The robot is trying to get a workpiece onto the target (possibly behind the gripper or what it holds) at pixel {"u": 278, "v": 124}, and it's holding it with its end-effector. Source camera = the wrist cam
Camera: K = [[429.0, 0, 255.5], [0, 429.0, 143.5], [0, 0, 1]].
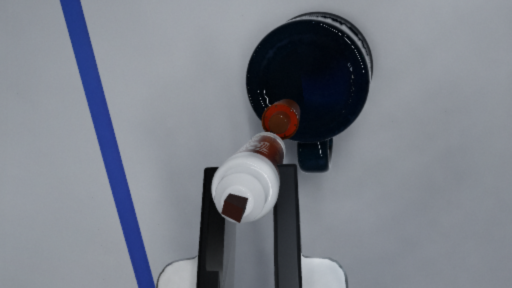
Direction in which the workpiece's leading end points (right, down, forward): [0.09, -0.09, 0.99]
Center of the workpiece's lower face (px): [266, 151]
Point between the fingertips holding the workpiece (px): [253, 176]

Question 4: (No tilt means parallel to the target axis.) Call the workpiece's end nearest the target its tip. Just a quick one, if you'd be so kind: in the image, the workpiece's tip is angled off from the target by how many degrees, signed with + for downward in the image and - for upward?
+12°

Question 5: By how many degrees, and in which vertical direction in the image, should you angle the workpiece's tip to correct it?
12° up
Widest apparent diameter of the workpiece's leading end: 38 px
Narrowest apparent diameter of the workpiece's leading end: 38 px
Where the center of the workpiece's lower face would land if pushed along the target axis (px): [272, 141]

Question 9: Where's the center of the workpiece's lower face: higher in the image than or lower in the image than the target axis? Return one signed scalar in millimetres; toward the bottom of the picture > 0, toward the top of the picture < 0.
9

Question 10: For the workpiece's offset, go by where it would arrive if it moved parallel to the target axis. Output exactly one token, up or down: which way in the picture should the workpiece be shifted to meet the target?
up
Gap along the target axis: 15 mm
